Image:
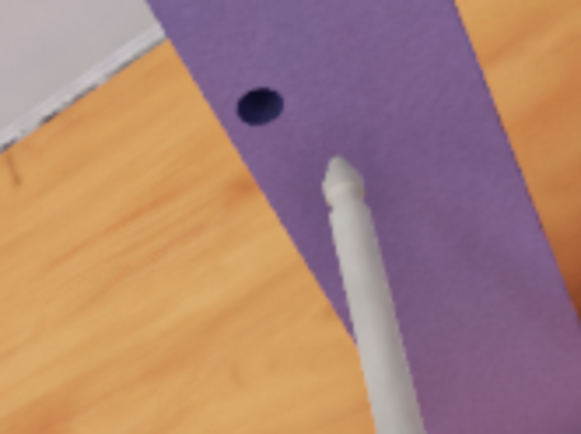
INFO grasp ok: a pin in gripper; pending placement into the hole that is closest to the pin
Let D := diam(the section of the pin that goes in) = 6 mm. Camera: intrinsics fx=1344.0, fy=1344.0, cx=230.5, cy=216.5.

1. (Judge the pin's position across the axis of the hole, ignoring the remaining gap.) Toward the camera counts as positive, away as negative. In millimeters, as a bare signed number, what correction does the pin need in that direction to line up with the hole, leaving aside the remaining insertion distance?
6.2

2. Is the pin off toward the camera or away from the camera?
away from the camera

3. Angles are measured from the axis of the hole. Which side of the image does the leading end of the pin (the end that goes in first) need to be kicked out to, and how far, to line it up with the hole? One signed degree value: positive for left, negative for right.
3°

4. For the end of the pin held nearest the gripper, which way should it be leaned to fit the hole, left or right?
right

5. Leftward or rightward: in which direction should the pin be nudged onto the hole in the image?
Leftward
